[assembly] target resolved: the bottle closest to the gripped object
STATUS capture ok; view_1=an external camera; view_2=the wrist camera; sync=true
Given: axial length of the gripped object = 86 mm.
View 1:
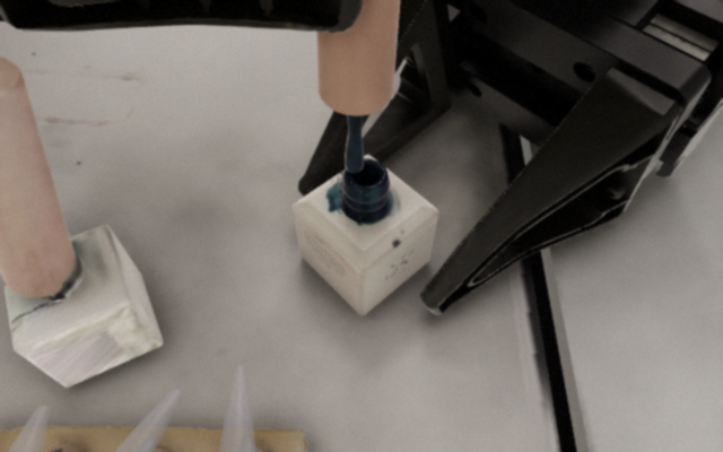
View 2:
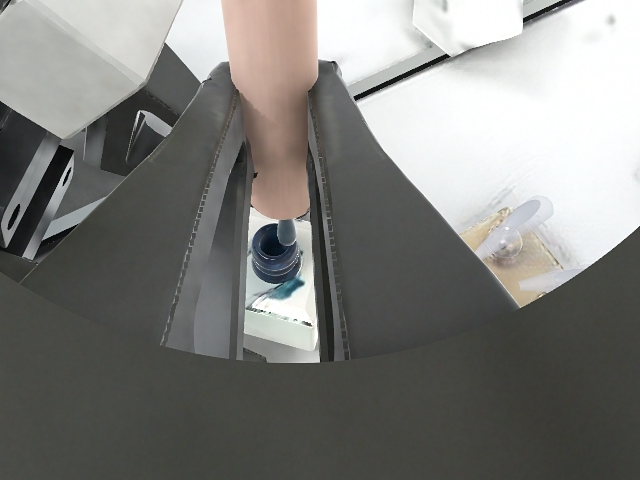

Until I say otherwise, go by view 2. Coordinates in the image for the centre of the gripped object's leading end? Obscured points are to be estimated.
(287,240)
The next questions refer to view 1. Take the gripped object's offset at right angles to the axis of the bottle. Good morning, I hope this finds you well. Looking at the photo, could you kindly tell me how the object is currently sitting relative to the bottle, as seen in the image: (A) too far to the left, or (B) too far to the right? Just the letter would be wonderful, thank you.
A
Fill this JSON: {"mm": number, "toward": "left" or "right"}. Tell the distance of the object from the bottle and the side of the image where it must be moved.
{"mm": 3, "toward": "right"}
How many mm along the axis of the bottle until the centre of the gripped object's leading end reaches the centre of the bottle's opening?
4 mm
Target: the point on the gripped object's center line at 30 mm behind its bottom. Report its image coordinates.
(356,70)
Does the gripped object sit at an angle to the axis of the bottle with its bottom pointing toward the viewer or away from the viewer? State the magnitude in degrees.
Away, 0.8°
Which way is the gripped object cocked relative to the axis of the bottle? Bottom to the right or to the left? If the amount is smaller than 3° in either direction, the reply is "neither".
neither
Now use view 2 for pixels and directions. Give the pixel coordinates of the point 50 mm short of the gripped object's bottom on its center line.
(278,117)
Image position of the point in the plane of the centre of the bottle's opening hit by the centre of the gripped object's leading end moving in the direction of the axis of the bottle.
(287,246)
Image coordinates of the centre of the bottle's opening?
(274,241)
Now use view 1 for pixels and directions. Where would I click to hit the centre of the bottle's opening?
(366,173)
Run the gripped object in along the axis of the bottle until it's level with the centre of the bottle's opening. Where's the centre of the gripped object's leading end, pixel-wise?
(354,180)
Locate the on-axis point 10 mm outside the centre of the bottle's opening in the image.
(366,145)
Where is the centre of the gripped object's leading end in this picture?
(354,169)
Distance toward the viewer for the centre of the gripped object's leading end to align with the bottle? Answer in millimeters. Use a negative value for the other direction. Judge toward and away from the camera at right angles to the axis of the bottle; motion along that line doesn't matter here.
-2
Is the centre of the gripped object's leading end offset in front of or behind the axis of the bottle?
In front
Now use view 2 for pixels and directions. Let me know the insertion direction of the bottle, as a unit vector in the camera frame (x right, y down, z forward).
[-0.01, 0.41, 0.91]
